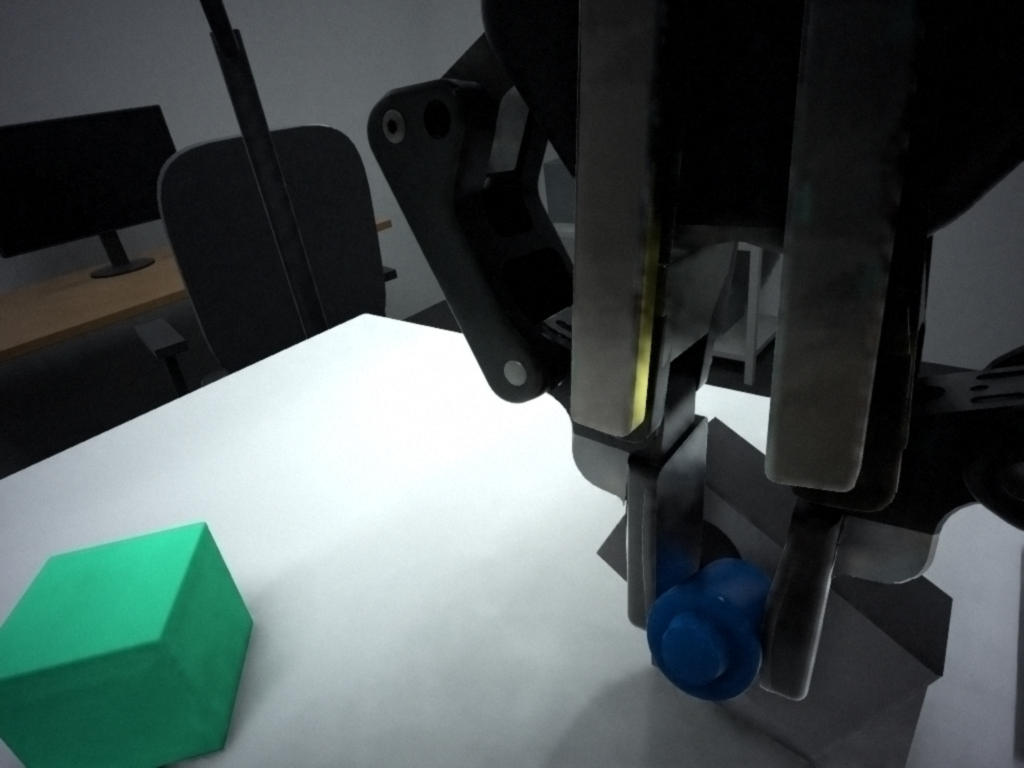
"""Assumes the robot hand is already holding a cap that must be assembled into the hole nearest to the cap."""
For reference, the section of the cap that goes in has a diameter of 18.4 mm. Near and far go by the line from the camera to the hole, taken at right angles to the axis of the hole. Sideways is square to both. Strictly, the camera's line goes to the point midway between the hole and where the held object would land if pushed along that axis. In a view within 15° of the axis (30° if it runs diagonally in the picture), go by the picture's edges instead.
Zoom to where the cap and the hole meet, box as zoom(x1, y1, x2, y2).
zoom(480, 318, 930, 768)
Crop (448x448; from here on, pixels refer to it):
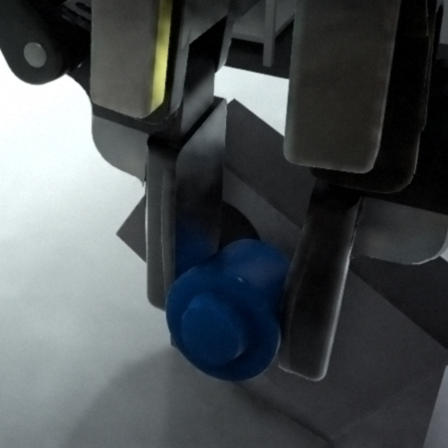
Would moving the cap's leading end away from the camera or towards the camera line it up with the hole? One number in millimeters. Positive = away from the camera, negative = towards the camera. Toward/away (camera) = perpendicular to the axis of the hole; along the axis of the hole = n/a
5.9
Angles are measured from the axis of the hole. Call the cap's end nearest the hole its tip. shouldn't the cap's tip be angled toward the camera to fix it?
yes
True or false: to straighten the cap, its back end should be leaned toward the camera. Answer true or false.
false
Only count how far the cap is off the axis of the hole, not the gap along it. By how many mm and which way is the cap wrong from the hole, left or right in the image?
11.1 mm right
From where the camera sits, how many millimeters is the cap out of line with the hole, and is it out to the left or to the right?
11.1 mm, to the right
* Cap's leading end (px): (255, 280)
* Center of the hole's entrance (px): (210, 243)
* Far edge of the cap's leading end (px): (232, 309)
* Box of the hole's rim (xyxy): [162, 194, 263, 292]
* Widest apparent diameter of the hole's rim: 114 px
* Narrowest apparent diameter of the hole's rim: 83 px
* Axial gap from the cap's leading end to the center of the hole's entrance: 7.9 mm
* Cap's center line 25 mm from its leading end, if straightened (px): (206, 355)
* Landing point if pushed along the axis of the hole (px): (268, 260)
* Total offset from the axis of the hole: 12.6 mm
